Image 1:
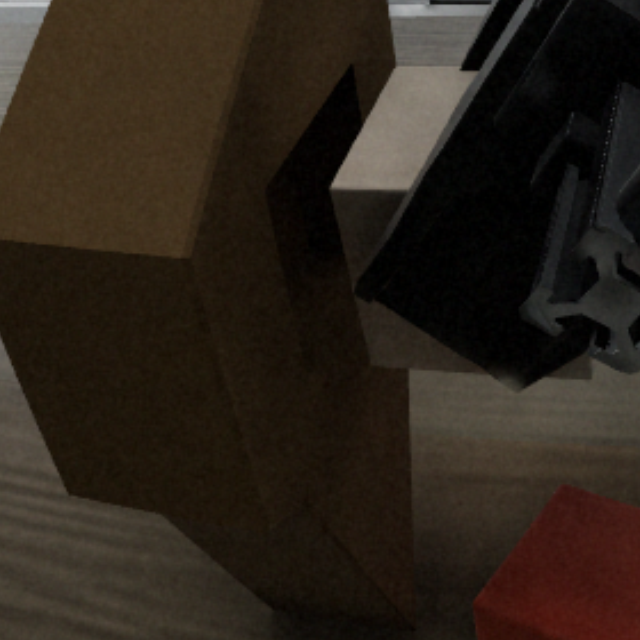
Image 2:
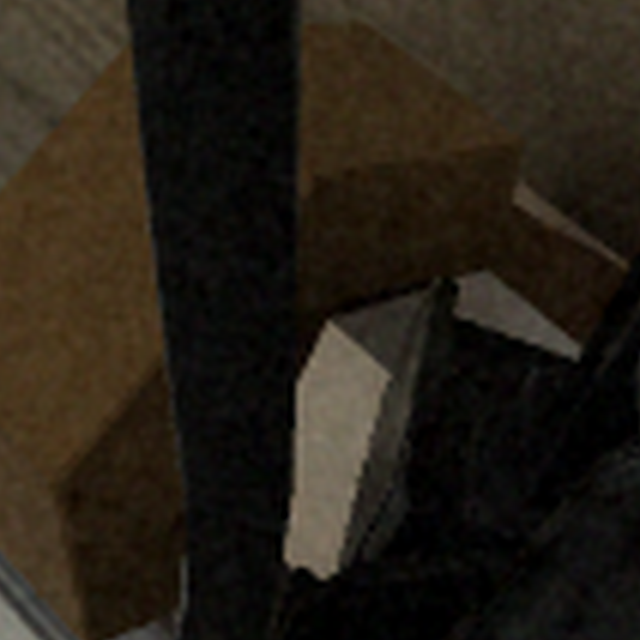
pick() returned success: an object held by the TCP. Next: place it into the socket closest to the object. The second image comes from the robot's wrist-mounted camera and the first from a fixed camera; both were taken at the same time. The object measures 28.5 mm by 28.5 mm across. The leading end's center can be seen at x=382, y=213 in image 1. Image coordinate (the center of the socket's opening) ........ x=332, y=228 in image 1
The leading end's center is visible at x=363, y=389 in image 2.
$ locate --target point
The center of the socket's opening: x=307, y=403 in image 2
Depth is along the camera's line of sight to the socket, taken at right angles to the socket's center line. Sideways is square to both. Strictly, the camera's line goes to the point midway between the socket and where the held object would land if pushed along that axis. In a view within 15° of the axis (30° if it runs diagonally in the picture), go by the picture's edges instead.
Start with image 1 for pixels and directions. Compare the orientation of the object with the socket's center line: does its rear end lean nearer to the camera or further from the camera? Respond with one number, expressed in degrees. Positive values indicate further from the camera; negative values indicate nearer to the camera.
-1
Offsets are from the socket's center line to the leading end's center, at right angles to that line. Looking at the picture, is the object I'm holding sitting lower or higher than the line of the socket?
higher
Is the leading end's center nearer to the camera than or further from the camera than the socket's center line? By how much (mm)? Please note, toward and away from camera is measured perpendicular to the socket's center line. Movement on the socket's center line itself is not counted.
Further, 5.4 mm
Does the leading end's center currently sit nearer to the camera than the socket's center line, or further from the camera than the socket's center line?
Further
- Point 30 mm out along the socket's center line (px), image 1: x=568, y=239
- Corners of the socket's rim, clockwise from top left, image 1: x=352, y=61, x=383, y=257, x=313, y=404, x=264, y=189
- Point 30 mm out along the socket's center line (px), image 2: x=497, y=572
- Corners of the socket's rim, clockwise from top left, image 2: x=270, y=320, x=442, y=273, x=337, y=470, x=165, y=536
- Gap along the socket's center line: 4.8 mm
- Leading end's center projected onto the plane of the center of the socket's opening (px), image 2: x=333, y=363
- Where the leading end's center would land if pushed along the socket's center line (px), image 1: x=348, y=211
